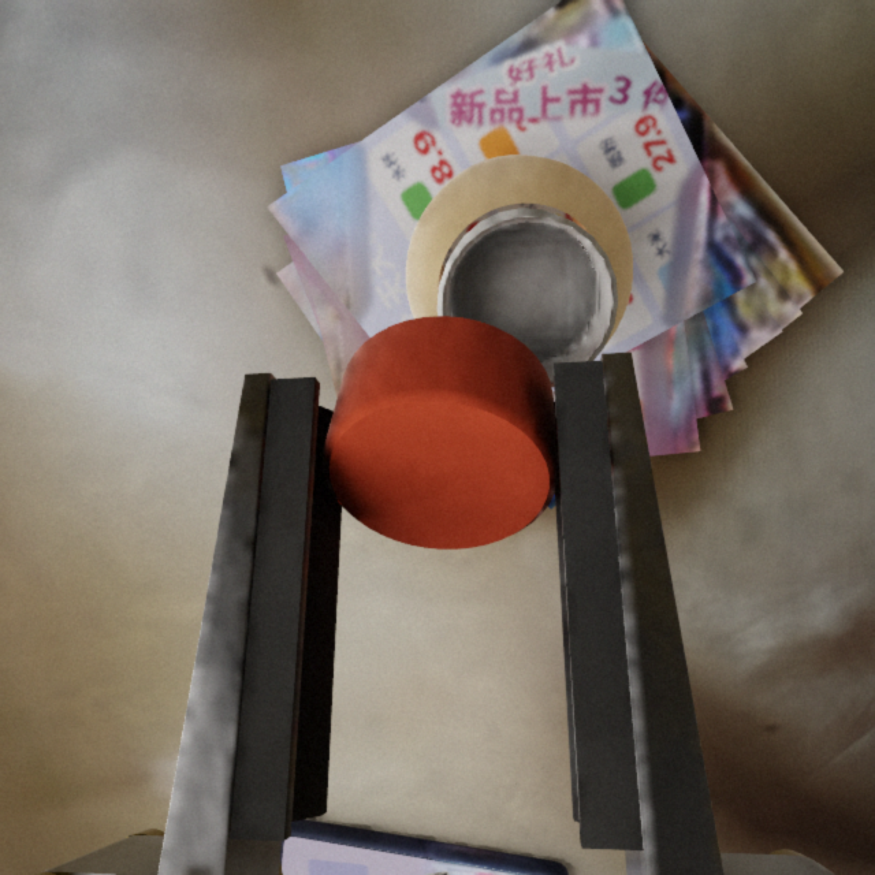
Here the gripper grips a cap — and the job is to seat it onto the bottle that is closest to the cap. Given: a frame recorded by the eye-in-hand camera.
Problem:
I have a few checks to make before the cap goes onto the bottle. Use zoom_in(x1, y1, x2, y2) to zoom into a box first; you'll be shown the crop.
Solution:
zoom_in(190, 140, 700, 650)
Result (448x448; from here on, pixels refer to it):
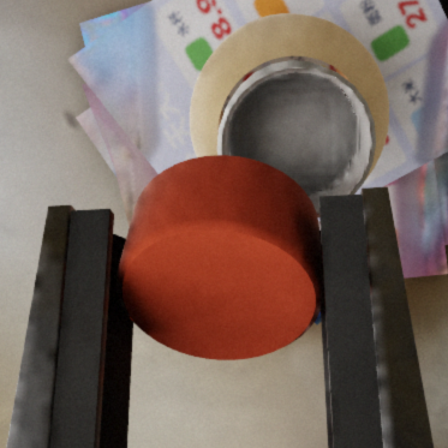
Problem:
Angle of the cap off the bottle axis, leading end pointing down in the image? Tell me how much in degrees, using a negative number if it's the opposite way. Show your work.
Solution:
Leading end at (225, 232)
20 mm back along its center line: (218, 302)
If it were straight, that would be at (219, 265)
The difference has a component of 40.1 px down in the image
At about 4.92 px/mm, that's 40.1 / 4.92 = 8.2 mm
Its tail end leans asin(8.2 / 20) = 24° that way, so its leading end points up in the image
Final answer: -24
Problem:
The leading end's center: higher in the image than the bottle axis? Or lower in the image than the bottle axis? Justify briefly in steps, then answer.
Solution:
Leading end at (225, 232), bottle at (295, 146)
Gap along the axis ≈ 14.7 mm
Pushed straight on, it lands at (228, 214)
Its miss has a component of 68.8 px down in the image
Scale that way ≈ 4.23 px/mm
Offset = 68.8 / 4.23 = 16.3 mm
Final answer: lower
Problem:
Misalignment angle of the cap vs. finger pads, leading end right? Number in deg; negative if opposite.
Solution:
1
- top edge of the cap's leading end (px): (222, 155)
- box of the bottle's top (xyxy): [217, 63, 375, 221]
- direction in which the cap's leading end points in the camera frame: [0.08, -0.70, 0.71]
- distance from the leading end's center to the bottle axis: 22.3 mm
